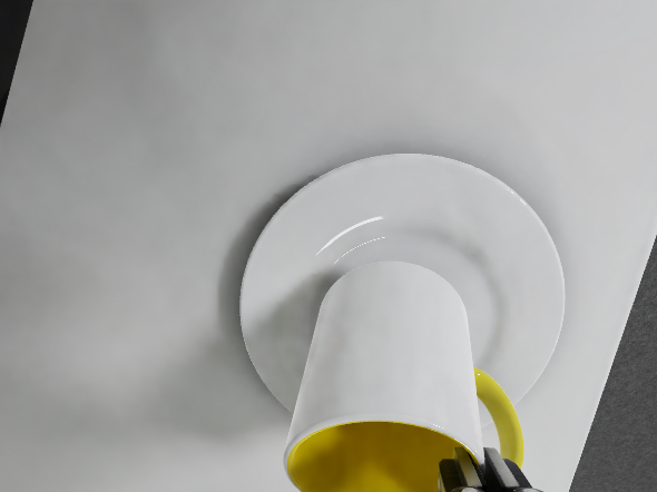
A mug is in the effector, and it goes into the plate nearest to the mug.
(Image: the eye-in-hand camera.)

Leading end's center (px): (392, 327)
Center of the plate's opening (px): (402, 343)
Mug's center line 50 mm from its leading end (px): (388, 394)
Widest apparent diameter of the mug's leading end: 146 px
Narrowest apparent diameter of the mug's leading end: 118 px
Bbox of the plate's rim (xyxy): [248, 168, 556, 445]
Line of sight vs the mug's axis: 39 degrees
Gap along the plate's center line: 7.2 mm
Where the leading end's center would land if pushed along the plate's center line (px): (392, 321)

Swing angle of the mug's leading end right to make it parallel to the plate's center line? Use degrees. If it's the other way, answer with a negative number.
-4

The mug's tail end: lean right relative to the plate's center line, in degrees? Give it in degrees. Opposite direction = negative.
-4

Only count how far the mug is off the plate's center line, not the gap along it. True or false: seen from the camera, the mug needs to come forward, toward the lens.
False

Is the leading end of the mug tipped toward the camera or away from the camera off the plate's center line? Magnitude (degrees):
Toward, 9 degrees

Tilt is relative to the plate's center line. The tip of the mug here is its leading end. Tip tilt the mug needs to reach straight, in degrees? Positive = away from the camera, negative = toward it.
+9°
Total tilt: 10 degrees
